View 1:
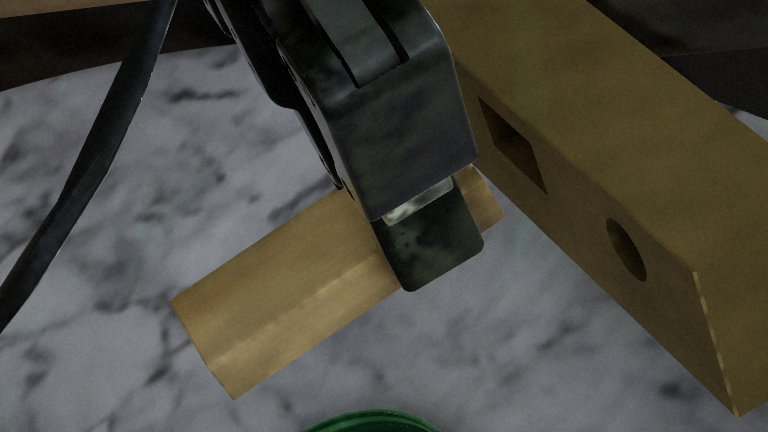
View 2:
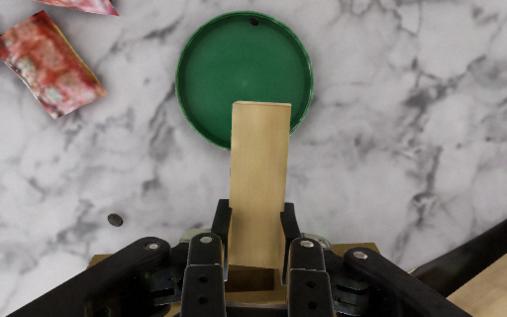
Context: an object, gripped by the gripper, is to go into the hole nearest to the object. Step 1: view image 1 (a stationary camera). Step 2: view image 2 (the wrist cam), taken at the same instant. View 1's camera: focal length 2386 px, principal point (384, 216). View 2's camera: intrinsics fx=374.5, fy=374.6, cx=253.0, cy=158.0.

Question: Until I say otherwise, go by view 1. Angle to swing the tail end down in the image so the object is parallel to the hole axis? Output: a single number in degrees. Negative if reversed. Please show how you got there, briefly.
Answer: Leading end at (471, 167)
50 mm back along its center line: (292, 288)
If it were straight, that would be at (285, 273)
The difference has a component of 16.9 px down in the image
At about 4.35 px/mm, that's 16.9 / 4.35 = 3.9 mm
Its tail end leans asin(3.9 / 50) = 4° that way, so its leading end points up in the image
So: -4
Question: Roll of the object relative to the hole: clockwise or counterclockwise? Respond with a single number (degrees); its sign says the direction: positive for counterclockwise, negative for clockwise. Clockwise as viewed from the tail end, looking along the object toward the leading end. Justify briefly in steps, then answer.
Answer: Across its leading end, its midline runs from (448, 137) to (495, 198)
Matched to the hole, that would run from (450, 141) to (492, 194)
So it's rolled about 8° clockwise
So: -8
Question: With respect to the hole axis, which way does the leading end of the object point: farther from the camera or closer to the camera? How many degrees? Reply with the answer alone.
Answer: Closer, 9°
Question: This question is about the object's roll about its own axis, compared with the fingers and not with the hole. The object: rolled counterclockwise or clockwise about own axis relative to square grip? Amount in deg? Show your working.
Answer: Across its leading end, its midline runs from (448, 137) to (495, 198)
Square in the fingers, that would run from (450, 140) to (493, 195)
So it's rolled about 6° clockwise
So: Clockwise, 6°
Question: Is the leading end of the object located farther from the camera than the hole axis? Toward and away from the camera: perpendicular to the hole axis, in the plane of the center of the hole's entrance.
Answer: Yes
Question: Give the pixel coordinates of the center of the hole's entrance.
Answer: (512, 145)
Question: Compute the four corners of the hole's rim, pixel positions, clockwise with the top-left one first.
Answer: (476, 94), (530, 143), (548, 196), (494, 146)
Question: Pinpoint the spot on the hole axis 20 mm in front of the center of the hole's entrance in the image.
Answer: (438, 186)
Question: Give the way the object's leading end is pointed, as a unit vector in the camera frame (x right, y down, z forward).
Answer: [0.83, -0.56, 0.02]
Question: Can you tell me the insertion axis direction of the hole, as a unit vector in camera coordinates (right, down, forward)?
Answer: [0.85, -0.49, 0.19]
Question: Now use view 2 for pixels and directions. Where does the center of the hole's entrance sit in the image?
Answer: (248, 280)
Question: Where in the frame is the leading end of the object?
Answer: (254, 259)
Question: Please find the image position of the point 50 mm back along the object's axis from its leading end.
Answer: (259, 159)
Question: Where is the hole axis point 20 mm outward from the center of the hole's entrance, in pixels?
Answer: (246, 246)
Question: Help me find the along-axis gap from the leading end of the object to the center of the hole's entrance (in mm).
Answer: 10.1 mm
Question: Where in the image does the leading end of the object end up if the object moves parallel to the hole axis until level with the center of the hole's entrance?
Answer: (255, 276)
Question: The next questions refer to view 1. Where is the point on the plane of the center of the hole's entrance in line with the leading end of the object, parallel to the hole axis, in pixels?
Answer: (508, 146)
